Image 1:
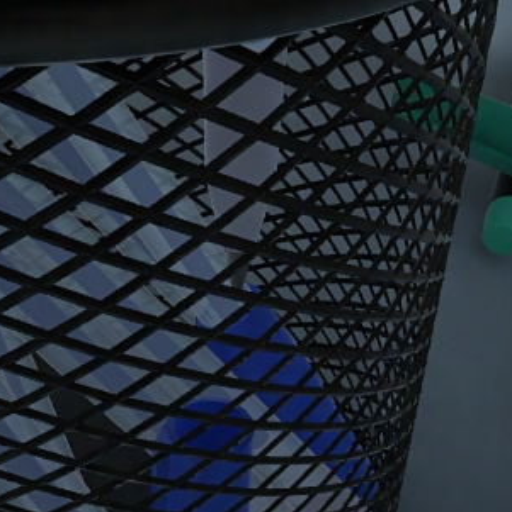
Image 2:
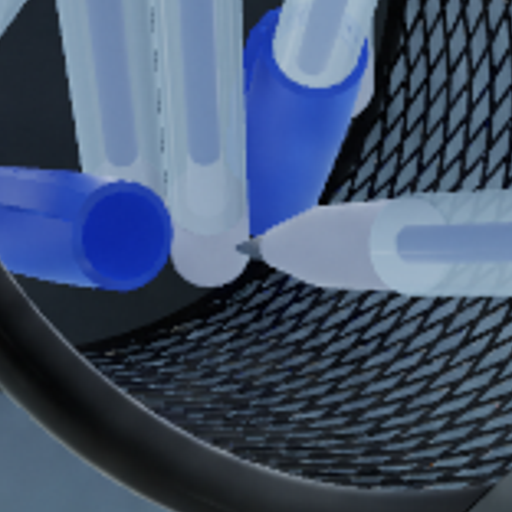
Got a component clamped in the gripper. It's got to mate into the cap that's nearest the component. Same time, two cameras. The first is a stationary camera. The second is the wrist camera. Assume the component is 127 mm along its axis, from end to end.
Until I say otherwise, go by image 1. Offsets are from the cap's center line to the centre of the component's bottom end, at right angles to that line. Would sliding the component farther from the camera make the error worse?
Yes
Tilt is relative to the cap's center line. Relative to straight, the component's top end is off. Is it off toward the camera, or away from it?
away
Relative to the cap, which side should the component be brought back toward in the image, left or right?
Left
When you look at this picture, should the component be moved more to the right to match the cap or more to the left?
left
